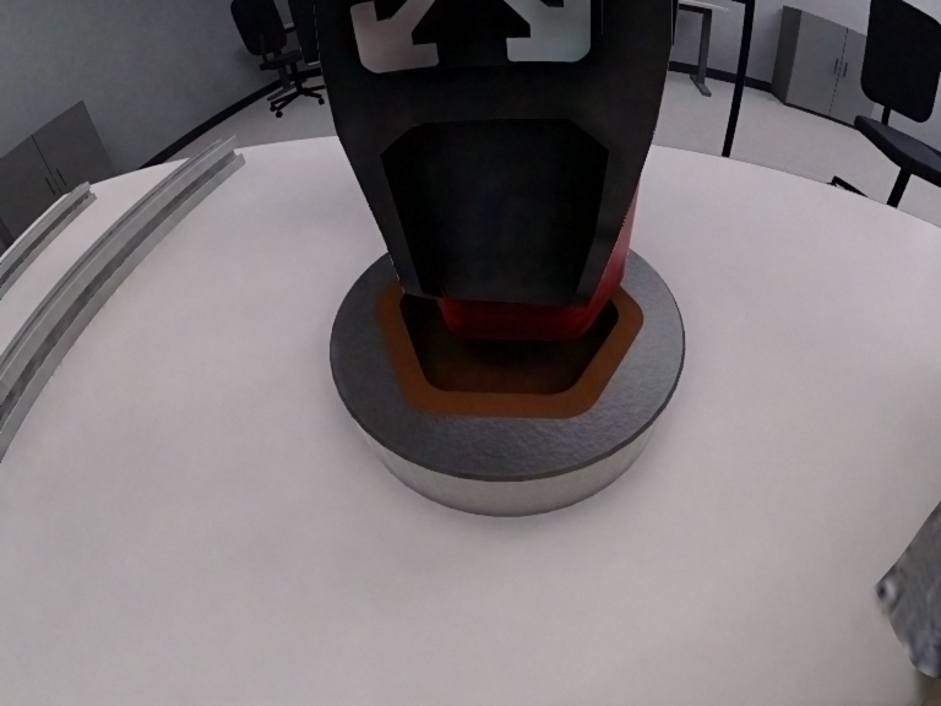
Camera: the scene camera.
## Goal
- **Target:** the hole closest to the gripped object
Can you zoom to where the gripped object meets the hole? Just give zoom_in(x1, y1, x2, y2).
zoom_in(330, 120, 720, 510)
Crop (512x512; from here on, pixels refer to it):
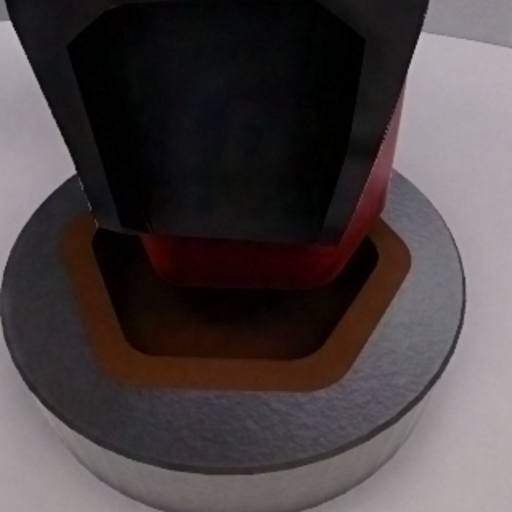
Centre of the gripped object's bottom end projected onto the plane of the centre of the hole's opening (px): [249, 206]
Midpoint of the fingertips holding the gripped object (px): [242, 104]
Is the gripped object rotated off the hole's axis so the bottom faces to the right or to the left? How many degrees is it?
0°
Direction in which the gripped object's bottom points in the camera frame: [0.09, 0.63, 0.77]
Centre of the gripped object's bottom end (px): [249, 201]
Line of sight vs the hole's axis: 46°
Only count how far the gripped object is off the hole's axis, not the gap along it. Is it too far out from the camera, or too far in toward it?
Too far out from the camera, 9.1 mm.
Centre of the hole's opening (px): [230, 246]
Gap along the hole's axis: 1.2 mm
